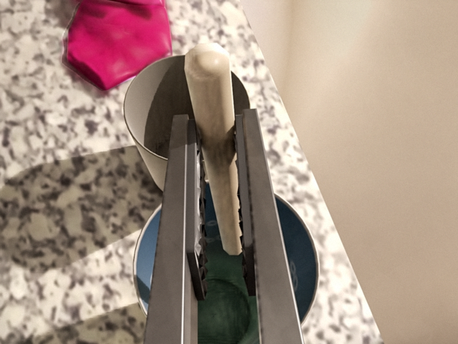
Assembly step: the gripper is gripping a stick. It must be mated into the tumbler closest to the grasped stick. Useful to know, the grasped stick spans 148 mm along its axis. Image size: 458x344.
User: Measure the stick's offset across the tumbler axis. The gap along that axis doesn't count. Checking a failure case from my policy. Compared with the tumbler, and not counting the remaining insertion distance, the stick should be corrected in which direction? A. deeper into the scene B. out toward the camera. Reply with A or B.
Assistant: B
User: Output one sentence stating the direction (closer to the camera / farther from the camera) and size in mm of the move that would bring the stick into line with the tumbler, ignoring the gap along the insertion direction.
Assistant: Move it 9.4 mm closer to the camera.
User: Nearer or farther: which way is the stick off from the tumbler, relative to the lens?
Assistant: Farther
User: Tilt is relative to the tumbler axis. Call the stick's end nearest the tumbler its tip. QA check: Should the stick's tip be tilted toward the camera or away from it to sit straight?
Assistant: The tip should be tilted 2° toward the camera.
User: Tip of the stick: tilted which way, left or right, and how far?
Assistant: 7° to the right
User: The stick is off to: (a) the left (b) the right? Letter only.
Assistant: b
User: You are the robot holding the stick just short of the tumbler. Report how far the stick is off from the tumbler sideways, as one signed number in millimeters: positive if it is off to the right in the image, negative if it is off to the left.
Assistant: +0.8 mm
